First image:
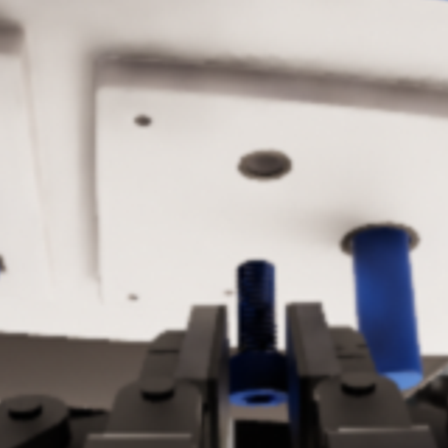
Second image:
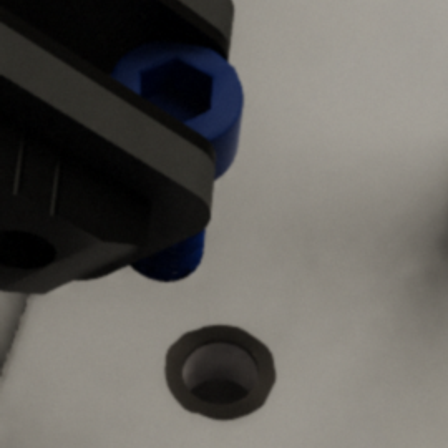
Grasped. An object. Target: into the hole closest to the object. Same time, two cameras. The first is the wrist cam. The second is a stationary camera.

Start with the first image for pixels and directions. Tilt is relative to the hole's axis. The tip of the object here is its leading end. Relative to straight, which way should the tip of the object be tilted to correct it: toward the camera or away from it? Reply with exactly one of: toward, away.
away
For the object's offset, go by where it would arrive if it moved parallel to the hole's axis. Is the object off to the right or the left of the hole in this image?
The left
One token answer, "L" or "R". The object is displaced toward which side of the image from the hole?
L
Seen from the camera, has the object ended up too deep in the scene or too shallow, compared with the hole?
Too shallow
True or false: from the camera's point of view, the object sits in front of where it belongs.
True
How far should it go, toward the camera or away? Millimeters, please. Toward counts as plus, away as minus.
-6.1 mm
